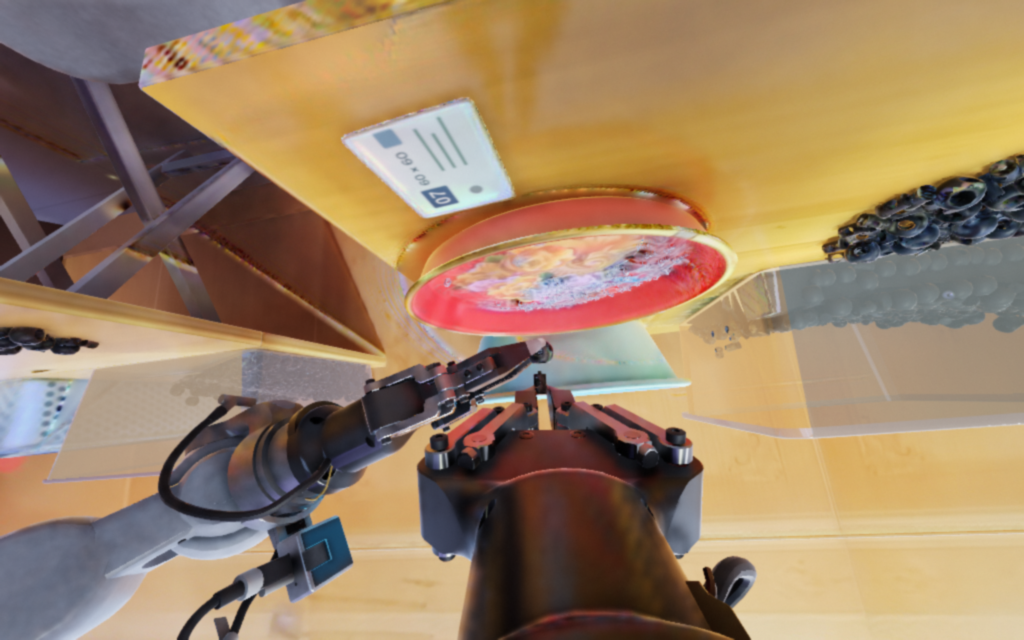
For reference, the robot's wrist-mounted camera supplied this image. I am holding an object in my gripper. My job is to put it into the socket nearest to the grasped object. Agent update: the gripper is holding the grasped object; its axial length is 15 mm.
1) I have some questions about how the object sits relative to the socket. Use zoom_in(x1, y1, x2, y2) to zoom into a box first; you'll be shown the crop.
zoom_in(480, 320, 580, 420)
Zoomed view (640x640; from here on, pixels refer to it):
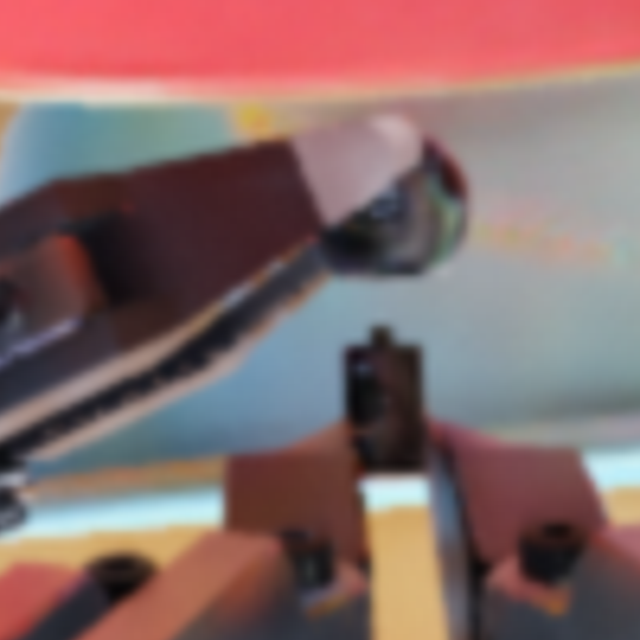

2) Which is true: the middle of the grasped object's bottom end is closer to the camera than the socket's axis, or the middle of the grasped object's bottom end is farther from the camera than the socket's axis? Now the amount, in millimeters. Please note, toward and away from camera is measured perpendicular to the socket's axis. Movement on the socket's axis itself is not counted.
Can't tell exactly from this view: probably between 30.0 mm closer and 3.0 mm closer. A closer look or another angle would help.

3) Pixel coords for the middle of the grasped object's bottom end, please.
(380, 327)

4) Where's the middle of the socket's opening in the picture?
(393, 273)

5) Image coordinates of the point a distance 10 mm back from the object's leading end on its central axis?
(385, 426)

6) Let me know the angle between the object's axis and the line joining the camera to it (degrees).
82.4

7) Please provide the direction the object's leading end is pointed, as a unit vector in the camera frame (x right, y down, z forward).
[-0.03, -0.96, 0.28]

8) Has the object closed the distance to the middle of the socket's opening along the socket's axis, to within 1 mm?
No

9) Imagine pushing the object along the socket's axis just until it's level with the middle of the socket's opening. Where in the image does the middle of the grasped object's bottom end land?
(374, 268)

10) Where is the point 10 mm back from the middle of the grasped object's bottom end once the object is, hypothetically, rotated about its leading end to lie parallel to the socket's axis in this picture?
(391, 426)

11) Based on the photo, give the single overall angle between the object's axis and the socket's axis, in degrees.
4.5
